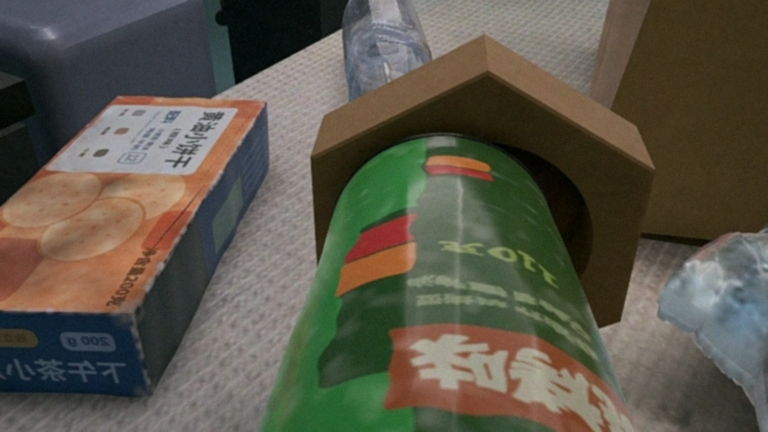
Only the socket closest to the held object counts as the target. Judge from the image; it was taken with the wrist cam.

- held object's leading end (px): (440, 240)
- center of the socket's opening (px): (473, 244)
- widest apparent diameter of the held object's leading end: 224 px
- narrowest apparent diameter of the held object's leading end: 203 px
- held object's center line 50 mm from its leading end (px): (441, 324)
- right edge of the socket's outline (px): (592, 244)
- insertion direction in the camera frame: [0.08, -0.55, 0.83]
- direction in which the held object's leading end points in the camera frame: [0.07, -0.38, 0.92]
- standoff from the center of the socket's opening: 8.0 mm
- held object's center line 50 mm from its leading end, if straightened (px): (438, 355)
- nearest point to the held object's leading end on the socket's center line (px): (474, 259)
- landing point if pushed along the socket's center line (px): (441, 225)
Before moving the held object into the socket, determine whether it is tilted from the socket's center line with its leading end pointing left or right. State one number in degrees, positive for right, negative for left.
-1
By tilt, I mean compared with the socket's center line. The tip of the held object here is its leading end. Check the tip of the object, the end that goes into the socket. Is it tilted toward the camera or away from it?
Away from it
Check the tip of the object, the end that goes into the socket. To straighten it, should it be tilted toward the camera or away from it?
Toward the camera
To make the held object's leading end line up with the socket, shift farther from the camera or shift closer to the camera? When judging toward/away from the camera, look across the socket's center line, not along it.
farther
